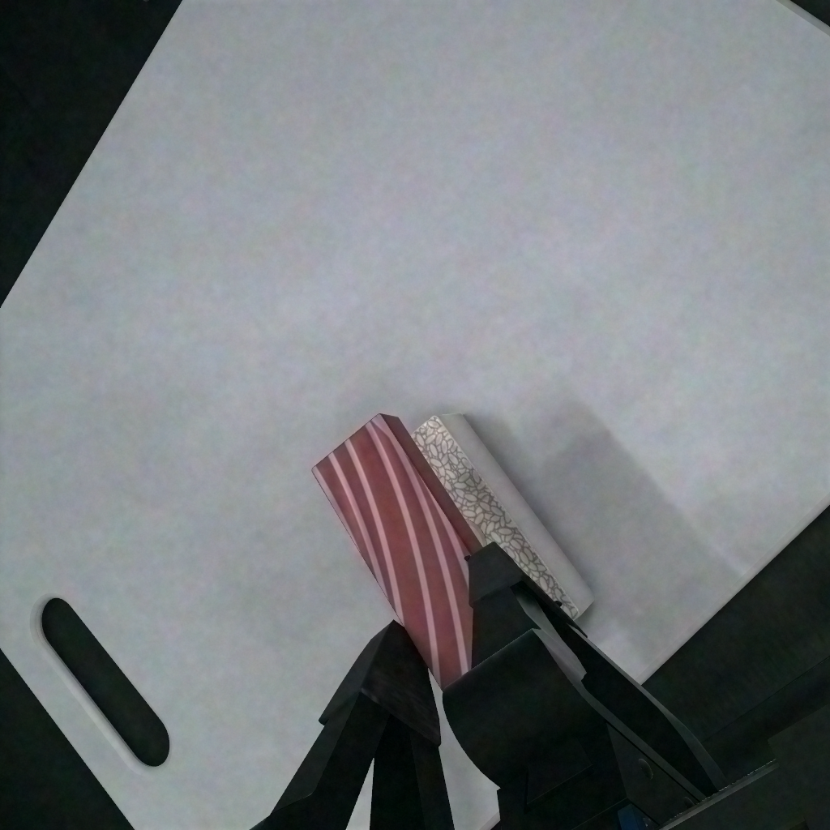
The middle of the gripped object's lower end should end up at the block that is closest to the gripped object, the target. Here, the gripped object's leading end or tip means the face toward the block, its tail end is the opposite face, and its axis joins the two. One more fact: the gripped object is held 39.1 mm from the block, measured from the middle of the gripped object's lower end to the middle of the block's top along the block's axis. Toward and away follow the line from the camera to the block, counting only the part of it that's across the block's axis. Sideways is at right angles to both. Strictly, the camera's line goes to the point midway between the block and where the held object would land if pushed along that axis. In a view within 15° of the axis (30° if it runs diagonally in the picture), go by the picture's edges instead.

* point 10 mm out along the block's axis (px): (447, 552)
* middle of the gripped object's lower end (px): (439, 565)
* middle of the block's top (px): (459, 546)
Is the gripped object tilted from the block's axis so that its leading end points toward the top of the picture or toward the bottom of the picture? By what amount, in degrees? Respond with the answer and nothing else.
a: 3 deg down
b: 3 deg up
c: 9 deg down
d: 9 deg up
c
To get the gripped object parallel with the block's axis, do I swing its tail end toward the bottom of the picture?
yes
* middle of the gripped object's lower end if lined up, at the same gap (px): (404, 573)
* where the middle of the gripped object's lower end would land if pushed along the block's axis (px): (490, 538)
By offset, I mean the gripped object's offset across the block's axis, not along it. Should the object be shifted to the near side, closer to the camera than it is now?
No
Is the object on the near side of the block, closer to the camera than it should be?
Yes
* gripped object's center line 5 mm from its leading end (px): (430, 566)
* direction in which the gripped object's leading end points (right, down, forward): [0.45, 0.10, 0.89]
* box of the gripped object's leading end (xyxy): [329, 412, 569, 732]
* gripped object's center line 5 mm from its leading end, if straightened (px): (432, 569)
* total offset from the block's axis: 10.0 mm
